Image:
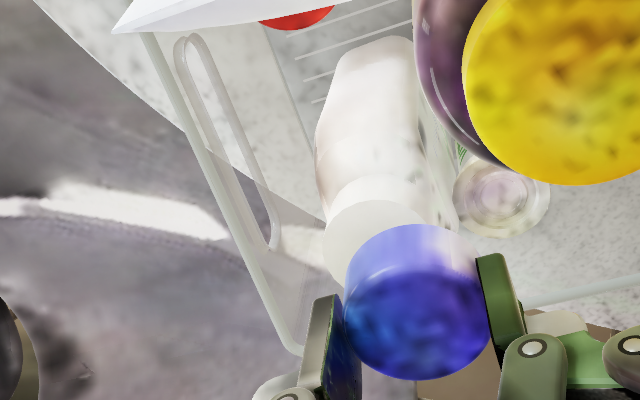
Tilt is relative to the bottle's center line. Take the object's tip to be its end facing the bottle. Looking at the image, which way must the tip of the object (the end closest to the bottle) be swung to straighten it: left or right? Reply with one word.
right
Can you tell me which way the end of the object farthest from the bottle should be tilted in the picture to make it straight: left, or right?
Left
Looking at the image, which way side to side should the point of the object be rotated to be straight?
Right
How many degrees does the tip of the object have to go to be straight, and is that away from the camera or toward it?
5°, away from the camera
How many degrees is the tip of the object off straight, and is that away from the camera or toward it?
5°, toward the camera
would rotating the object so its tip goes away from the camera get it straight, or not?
yes
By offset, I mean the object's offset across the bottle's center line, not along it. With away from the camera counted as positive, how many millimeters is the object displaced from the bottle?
-9 mm
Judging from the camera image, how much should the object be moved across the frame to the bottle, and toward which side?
11 mm toward the left
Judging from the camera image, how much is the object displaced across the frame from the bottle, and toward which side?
11 mm toward the right
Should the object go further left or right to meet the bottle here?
left
